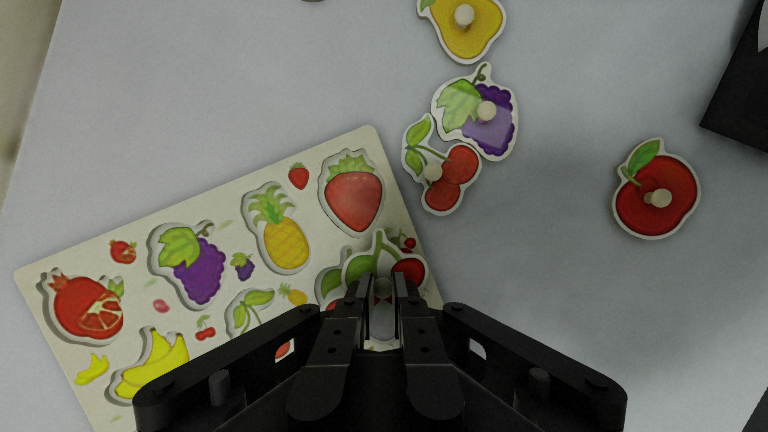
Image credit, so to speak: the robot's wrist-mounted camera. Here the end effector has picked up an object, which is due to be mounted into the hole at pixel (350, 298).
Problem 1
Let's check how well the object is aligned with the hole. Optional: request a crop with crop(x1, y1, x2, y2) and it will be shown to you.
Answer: crop(280, 160, 550, 430)
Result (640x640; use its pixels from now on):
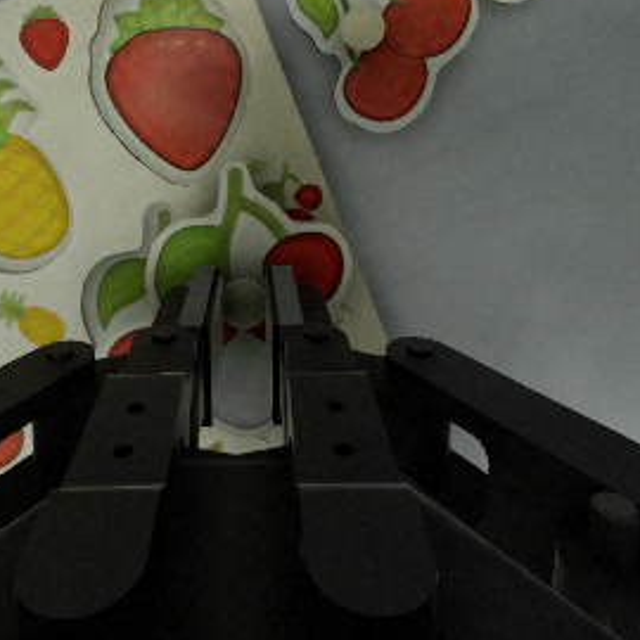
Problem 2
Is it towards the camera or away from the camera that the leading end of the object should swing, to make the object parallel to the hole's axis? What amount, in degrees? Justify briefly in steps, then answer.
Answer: If it were straight, the object would be seen about 20° from end-on
It's seen about 20° from end-on
Its rear end leans 20 - 20 = 0°
=> 0°
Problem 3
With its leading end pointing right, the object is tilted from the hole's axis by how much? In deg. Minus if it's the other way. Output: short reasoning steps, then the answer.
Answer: Leading end at [239, 299]
10 mm back along its center line: [238, 313]
If it were straight, that would be at [238, 313]
The difference has a component of 0.1 px right
At about 3.8 px/mm, that's 0.1 / 3.8 = 0.0 mm
Its rear end leans asin(0.0 / 10) = 0° that way
=> 0
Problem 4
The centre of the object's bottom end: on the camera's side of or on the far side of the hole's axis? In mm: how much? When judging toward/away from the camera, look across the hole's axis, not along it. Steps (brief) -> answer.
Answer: Leading end at [239, 299], hole at [166, 328]
Gap along the axis ≈ 18.8 mm
Pushed straight in, it lands at [241, 277]
Its miss has a component of 67.2 px towards the camera
Scale that way ≈ 3.11 px/mm
Offset = 67.2 / 3.11 = 21.6 mm
=> 21.6 mm to the camera's side
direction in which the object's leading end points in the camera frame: [0.01, -0.07, 1.00]
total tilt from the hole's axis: 0°
